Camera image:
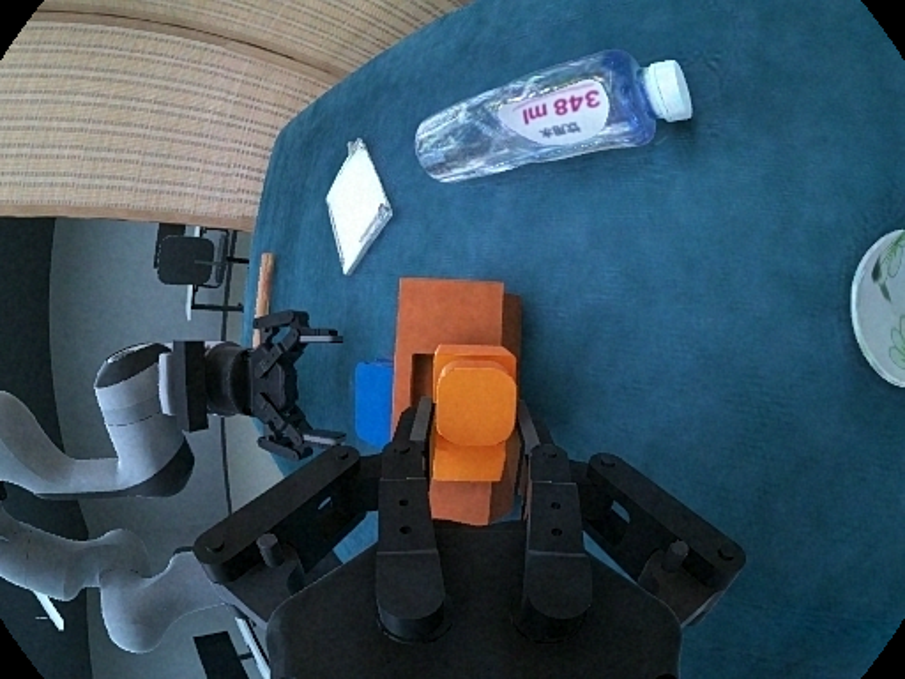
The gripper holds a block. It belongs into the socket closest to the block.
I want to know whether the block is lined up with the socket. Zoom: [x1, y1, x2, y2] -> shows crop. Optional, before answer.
[370, 260, 600, 490]
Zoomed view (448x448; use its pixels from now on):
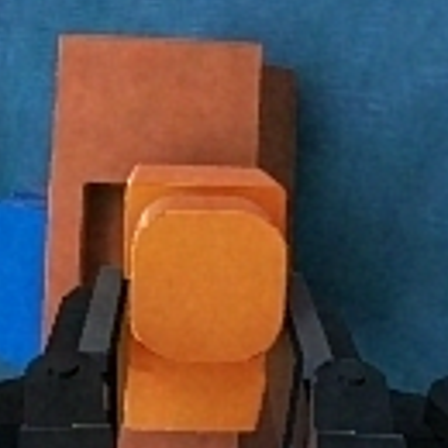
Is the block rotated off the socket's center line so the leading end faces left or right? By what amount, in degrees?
1 degree left
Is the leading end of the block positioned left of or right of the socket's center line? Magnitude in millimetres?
14.0 mm right
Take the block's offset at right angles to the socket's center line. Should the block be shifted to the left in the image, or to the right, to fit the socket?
It should be shifted to the left.
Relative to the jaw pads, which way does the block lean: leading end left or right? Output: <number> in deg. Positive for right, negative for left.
-1
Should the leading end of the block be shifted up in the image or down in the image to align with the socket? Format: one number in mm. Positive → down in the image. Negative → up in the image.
6.2
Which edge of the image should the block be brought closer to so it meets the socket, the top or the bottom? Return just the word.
bottom
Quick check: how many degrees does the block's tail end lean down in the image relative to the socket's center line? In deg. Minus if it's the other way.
8
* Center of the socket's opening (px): [141, 307]
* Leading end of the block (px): [194, 288]
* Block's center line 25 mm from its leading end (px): [197, 318]
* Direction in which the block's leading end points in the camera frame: [0.01, -0.08, 1.00]
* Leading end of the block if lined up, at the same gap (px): [139, 312]
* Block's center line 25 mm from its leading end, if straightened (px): [196, 304]
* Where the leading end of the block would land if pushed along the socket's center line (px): [193, 285]
